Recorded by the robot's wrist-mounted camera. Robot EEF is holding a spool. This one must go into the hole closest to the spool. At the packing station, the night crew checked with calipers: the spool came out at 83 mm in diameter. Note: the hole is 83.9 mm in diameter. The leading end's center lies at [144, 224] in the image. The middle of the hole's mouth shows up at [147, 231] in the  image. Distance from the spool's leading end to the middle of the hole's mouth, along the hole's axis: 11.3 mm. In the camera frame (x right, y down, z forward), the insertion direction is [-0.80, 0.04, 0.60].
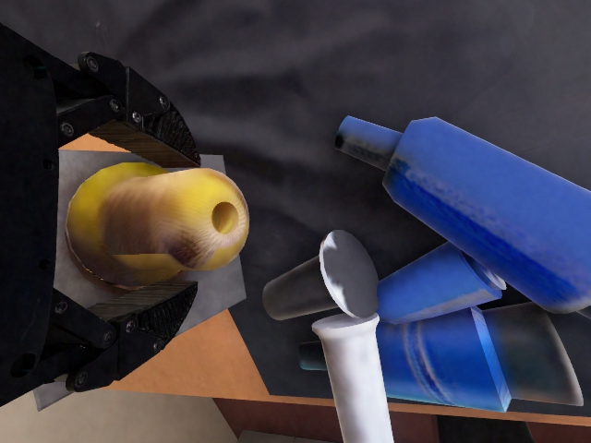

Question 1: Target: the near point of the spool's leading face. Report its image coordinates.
[64, 228]

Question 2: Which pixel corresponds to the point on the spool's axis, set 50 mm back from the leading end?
[182, 221]

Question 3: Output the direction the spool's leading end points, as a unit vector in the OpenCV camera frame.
[-0.79, 0.04, 0.61]

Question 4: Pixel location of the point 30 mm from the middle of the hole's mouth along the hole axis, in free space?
[168, 230]

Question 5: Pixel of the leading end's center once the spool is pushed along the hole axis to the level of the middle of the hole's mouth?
[136, 224]

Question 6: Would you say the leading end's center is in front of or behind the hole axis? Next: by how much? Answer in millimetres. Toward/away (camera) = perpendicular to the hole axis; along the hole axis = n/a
in front, 6.8 mm

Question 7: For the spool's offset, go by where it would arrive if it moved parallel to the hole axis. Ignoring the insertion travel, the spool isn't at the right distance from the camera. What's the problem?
It's too close to the camera.

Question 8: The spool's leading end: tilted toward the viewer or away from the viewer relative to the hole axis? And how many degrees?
away, 1 degree
